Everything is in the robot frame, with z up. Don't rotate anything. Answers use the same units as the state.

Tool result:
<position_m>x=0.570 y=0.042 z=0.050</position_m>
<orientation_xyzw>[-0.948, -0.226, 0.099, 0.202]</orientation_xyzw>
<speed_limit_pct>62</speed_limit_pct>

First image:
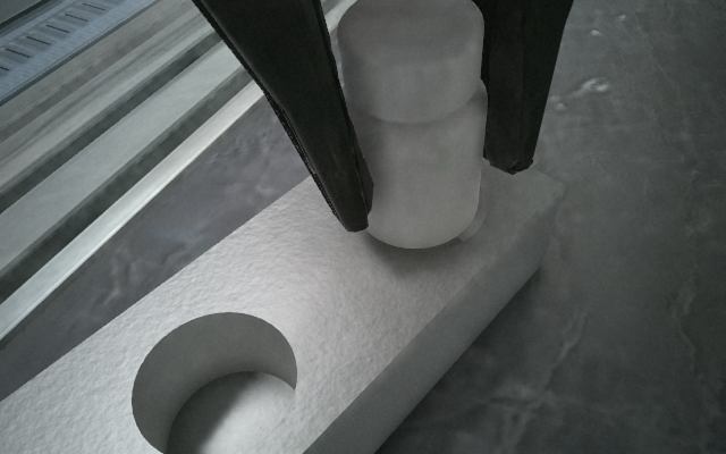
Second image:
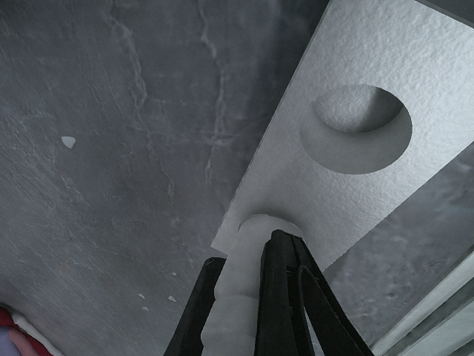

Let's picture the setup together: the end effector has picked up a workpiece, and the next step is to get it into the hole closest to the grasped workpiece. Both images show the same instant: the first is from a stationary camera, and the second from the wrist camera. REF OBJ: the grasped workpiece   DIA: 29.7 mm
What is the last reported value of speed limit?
62%

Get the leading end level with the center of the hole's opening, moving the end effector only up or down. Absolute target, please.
x=0.570 y=0.042 z=0.048
